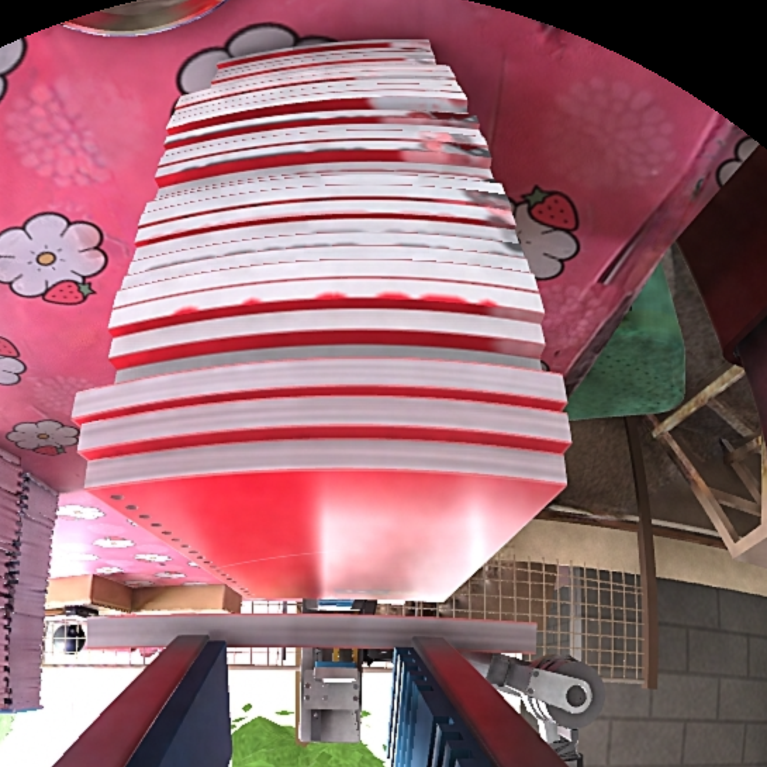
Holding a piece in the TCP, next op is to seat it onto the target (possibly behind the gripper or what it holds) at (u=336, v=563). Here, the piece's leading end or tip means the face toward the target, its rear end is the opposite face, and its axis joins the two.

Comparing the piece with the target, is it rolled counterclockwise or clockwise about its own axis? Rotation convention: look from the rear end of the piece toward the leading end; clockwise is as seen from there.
Clockwise
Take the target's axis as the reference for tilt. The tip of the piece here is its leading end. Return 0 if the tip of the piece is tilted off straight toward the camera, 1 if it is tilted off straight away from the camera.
0
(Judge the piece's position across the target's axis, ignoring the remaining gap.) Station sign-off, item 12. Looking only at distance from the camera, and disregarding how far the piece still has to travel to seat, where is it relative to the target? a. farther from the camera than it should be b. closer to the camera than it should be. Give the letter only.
a
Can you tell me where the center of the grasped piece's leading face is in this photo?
(309, 620)
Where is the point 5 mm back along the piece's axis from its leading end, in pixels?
(308, 637)
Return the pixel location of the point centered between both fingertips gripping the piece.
(310, 699)
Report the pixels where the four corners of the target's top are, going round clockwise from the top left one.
(80, 490), (570, 485), (443, 602), (246, 599)
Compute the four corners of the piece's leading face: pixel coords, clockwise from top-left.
(86, 617), (537, 622), (400, 624), (213, 622)
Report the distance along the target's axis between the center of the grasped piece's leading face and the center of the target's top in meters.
0.015 m
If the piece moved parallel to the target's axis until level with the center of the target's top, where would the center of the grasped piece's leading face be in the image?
(310, 570)
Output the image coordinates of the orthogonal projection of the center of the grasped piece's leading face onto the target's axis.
(335, 616)
